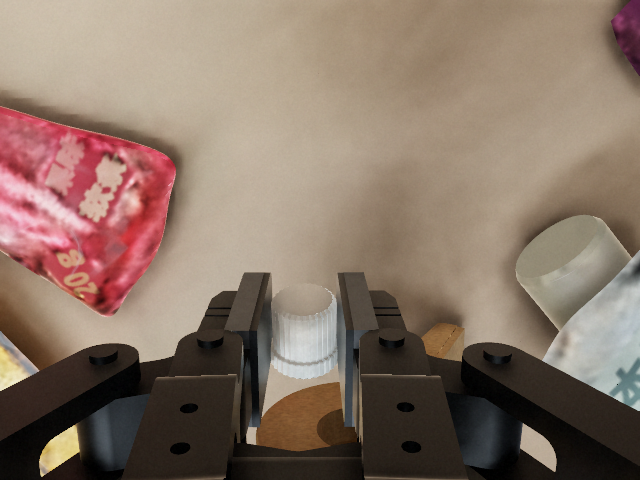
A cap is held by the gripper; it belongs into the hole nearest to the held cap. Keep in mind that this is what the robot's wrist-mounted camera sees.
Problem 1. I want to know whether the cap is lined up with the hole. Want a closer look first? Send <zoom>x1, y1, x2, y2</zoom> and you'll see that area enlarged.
<zoom>200, 190, 490, 480</zoom>
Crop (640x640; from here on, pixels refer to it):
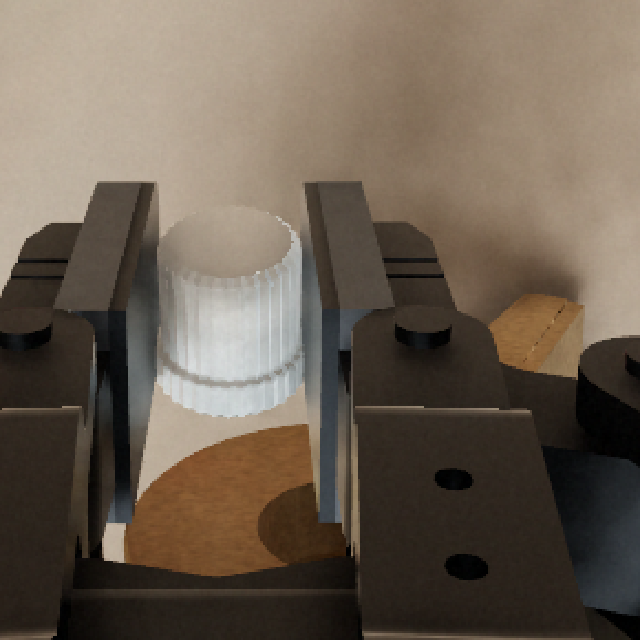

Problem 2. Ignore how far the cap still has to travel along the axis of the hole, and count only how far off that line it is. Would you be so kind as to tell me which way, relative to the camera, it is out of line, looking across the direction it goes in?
Toward the camera

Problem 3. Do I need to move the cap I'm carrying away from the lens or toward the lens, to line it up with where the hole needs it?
I need to move it away from the lens.

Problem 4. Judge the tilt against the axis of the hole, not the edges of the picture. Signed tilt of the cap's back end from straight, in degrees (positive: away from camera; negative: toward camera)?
-14°

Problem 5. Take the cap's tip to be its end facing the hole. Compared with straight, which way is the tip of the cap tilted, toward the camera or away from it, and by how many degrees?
Away from the camera, 14°

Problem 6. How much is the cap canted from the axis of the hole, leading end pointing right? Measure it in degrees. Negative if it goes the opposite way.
-1

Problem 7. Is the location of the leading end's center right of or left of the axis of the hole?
Left
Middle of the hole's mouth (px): (346, 525)
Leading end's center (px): (231, 368)
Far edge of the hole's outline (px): (343, 479)
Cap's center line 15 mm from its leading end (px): (230, 262)
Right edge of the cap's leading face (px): (310, 370)
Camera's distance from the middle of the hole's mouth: 17.8 cm
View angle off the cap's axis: 51°
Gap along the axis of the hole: 22.6 mm
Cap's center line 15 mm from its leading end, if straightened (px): (229, 248)
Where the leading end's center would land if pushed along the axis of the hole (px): (233, 540)
